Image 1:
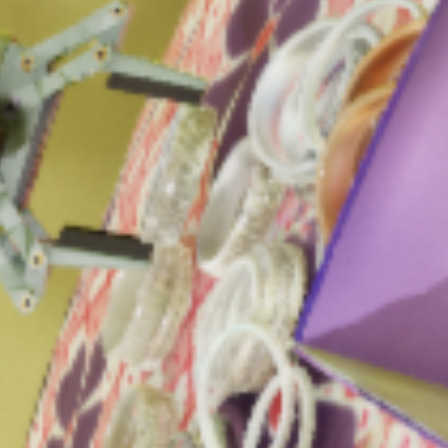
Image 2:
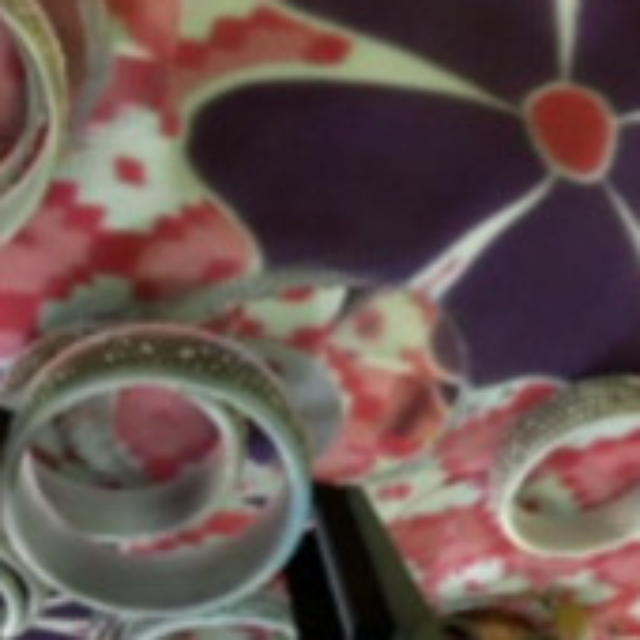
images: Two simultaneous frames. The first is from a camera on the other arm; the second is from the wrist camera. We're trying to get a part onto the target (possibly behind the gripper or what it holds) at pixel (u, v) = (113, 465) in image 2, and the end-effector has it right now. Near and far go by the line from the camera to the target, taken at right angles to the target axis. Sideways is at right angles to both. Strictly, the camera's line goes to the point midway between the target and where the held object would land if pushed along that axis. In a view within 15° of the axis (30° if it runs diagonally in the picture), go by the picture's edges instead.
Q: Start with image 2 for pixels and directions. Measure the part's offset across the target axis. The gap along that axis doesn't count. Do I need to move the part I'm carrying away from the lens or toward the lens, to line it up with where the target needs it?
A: I need to move it away from the lens.

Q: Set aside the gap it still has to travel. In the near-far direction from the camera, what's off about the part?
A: It's too near the camera.

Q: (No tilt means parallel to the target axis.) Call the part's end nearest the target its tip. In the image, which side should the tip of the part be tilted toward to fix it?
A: Left

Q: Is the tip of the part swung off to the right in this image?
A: Yes.

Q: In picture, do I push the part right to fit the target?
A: No

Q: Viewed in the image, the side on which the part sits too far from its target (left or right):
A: Right

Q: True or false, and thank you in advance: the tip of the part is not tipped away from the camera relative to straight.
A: False

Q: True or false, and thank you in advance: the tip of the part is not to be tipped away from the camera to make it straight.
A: True
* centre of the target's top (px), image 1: (225, 201)
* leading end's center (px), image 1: (194, 177)
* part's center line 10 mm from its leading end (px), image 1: (175, 174)
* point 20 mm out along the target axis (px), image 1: (189, 192)
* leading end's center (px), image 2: (155, 455)
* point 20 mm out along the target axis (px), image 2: (109, 528)
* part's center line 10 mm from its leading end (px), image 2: (154, 481)
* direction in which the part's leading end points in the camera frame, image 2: [0.05, -0.51, 0.86]
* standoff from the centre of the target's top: 14.2 mm
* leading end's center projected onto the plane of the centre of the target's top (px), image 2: (156, 410)
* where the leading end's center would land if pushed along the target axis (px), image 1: (219, 183)

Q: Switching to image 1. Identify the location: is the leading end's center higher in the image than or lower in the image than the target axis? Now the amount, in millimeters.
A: 7.1 mm higher

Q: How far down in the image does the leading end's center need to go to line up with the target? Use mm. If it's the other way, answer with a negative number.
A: 7.1
